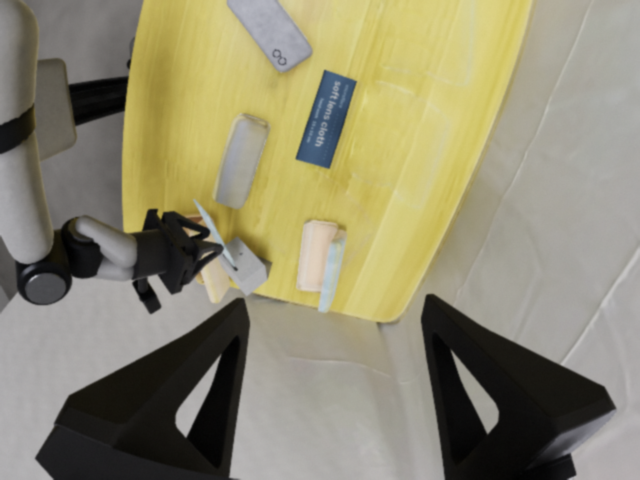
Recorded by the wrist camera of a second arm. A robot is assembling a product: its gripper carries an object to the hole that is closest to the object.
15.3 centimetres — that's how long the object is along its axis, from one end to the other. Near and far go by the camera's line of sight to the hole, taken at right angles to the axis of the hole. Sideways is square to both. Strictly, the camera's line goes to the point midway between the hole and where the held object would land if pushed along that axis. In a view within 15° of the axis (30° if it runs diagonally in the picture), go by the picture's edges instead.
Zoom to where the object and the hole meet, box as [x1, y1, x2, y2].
[170, 190, 270, 290]
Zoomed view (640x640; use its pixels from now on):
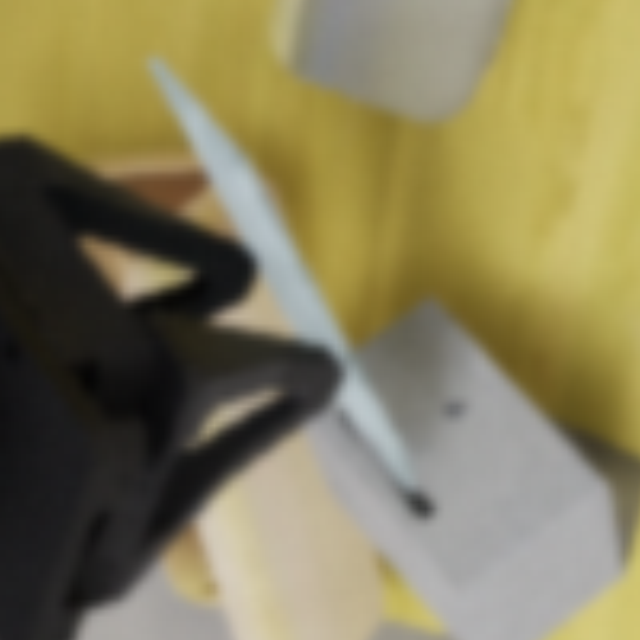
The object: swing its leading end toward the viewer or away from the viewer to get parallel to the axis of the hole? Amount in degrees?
3° toward
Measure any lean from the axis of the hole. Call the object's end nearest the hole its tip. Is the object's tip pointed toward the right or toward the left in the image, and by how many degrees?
Toward the right, 5°
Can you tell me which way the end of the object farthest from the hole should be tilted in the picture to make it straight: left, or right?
Right
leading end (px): x=370, y=435
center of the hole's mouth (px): x=382, y=462
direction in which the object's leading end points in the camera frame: [-0.03, 0.47, 0.88]
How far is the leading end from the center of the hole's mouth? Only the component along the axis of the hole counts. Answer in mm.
Hard to tell from this far: roughly 0 to 54 mm. A closer look would help.
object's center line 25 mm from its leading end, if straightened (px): x=353, y=386
